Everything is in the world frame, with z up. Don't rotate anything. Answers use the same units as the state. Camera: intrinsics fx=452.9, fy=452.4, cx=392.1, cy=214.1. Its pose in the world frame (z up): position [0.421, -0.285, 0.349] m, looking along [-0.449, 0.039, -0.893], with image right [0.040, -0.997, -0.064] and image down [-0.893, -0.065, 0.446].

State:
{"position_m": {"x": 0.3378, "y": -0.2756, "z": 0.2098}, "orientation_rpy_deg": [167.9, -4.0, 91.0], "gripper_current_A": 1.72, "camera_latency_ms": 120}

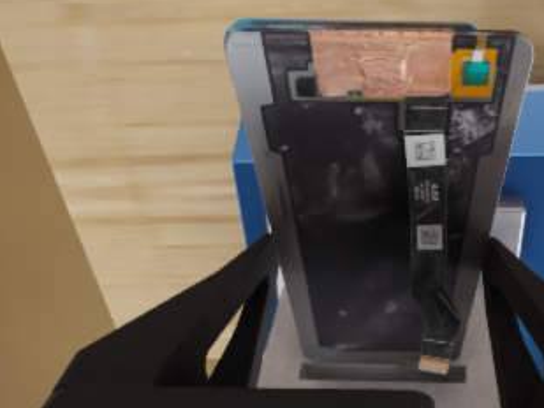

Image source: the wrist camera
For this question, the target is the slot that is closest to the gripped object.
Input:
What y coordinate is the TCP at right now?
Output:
-0.2756
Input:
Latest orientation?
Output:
[167.9, -4.0, 91.0]
